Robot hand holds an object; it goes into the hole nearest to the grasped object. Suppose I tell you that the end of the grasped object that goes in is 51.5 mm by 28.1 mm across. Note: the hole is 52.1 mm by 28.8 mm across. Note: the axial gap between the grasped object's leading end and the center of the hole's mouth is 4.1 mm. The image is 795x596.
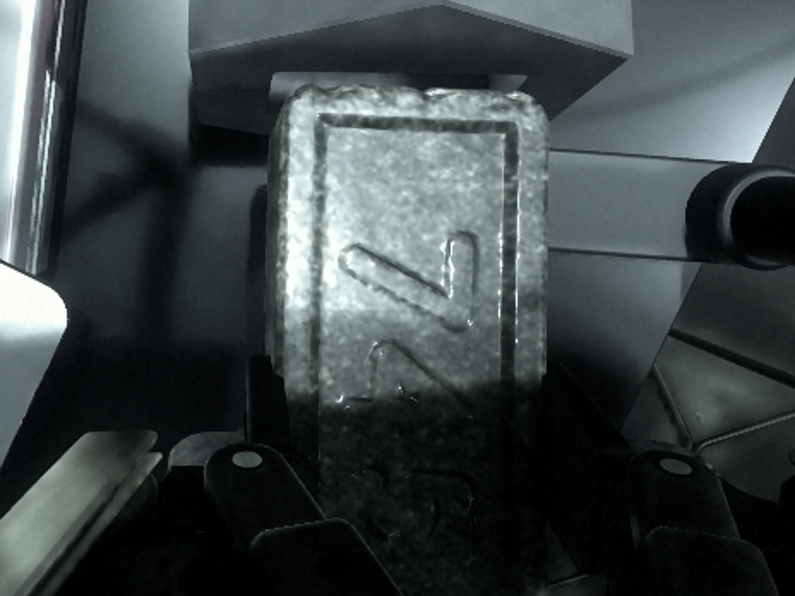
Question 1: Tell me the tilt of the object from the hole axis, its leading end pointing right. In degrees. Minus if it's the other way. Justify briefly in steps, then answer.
Leading end at (399, 98)
50 mm back along its center line: (398, 348)
If it were straight, that would be at (402, 348)
The difference has a component of 4.6 px left
At about 5.22 px/mm, that's 4.6 / 5.22 = 0.9 mm
Its rear end leans asin(0.9 / 50) = 1° that way, so its leading end points right
Final answer: +1
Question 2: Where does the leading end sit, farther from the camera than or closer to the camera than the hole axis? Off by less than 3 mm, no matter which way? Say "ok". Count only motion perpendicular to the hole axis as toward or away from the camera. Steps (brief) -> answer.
Leading end at (399, 98), hole at (388, 95)
Gap along the axis ≈ 4.1 mm
Pushed straight in, it lands at (399, 79)
Its miss has a component of 16.4 px closer to the camera
Scale that way ≈ 1.53 px/mm
Offset = 16.4 / 1.53 = 10.7 mm
Final answer: Closer
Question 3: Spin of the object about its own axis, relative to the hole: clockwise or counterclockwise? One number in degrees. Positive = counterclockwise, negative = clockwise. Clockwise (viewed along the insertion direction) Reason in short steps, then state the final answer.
Across its leading end, its midline runs from (290, 95) to (508, 101)
Matched to the hole, that would run from (290, 96) to (508, 100)
So it's rolled about 1° clockwise
Final answer: -1
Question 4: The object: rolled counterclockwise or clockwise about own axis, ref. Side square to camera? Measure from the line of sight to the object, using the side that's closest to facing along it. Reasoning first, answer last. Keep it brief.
Across its leading end, its midline runs from (290, 95) to (508, 101)
Square to the camera, that would run from (290, 101) to (513, 95)
So it's rolled about 12° clockwise
Final answer: Clockwise
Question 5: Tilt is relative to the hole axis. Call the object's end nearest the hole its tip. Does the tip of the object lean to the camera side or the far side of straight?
It leans to the camera side, by 3°.
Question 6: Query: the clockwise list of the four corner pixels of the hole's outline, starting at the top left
(269, 71), (533, 74), (491, 116), (265, 114)
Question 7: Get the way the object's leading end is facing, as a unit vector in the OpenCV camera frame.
[0.02, -1.00, 0.08]
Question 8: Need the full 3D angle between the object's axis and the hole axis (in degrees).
3 deg
